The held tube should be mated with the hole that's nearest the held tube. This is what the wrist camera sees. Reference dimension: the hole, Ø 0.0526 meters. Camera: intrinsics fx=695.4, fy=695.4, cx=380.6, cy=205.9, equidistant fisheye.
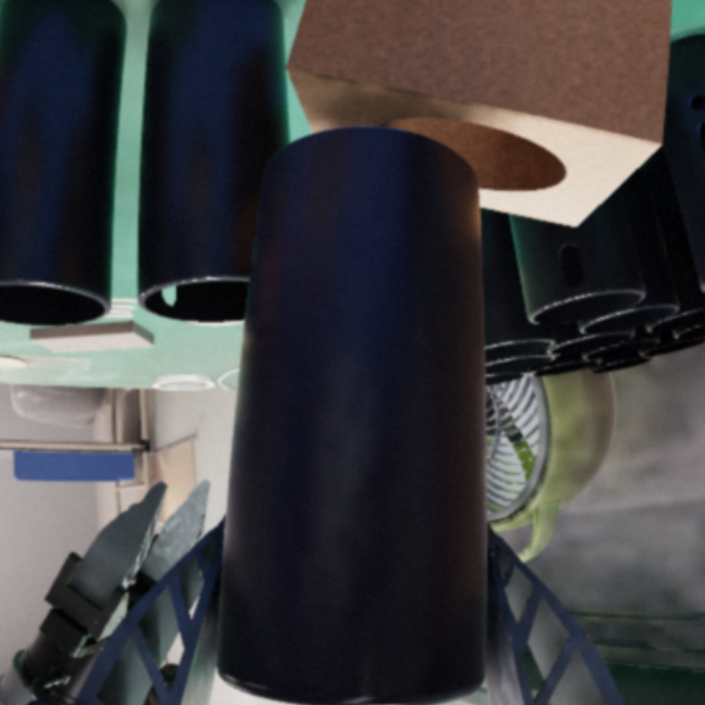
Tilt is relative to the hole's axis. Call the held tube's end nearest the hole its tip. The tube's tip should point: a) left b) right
b

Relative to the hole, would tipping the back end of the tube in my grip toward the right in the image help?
No

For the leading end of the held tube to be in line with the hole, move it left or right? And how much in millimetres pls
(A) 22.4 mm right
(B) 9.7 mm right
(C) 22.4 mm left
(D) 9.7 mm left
A

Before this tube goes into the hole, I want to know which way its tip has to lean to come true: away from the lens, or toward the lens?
Toward the lens

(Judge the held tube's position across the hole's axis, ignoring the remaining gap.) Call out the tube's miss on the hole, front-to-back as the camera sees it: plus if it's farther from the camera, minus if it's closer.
-12.4 mm

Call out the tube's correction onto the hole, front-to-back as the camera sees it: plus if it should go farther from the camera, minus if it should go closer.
+12.4 mm

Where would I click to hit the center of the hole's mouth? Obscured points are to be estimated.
[467, 158]

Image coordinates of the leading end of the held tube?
[370, 187]

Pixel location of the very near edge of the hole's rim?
[481, 124]

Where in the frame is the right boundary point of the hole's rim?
[563, 180]

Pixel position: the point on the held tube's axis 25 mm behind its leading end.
[366, 283]

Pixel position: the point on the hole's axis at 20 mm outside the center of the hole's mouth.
[453, 231]

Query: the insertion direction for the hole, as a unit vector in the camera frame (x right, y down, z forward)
[0.22, -0.95, 0.22]

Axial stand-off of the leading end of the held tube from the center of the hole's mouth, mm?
16.4 mm

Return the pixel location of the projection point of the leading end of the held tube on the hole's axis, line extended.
[455, 218]

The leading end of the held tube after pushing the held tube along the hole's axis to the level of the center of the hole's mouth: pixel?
[385, 124]

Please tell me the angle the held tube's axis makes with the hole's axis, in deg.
19
